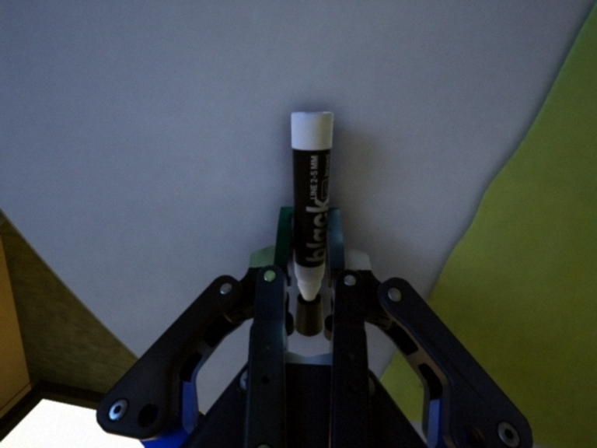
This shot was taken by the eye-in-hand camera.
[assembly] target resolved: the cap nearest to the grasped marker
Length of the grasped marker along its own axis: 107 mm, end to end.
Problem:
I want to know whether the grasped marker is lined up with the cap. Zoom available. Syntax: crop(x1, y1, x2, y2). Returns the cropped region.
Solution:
crop(250, 210, 370, 330)
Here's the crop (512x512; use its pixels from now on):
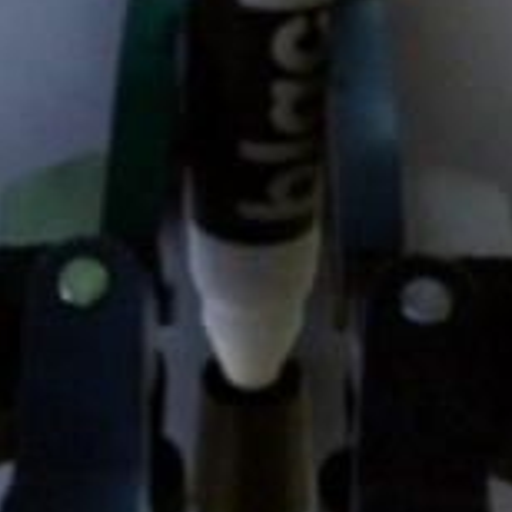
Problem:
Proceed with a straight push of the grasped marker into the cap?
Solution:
No. Swing the grasped marker's tail end 4.5° away from the viewer, pivoting on its leading end. Move the grasped marker 1.6 mm away from the viewer. Then guide it straight in.
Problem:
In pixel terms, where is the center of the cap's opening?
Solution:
[251, 377]
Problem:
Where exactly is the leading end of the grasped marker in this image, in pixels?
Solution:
[251, 369]
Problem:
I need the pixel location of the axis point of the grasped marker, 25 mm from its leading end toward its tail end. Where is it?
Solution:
[253, 229]
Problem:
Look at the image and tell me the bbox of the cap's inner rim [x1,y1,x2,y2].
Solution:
[204, 348, 300, 409]
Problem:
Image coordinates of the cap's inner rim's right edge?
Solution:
[300, 378]
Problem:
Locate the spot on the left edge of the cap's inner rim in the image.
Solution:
[203, 376]
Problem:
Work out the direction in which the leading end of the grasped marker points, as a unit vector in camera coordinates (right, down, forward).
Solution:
[0.01, 0.90, 0.43]
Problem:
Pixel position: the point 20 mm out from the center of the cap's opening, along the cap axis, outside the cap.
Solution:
[253, 263]
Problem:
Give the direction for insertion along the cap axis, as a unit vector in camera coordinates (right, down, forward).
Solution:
[0.01, 0.93, 0.36]
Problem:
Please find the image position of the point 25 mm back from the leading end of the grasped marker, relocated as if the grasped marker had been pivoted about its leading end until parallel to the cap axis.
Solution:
[253, 222]
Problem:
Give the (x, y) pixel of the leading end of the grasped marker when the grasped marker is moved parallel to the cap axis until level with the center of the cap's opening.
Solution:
[251, 384]
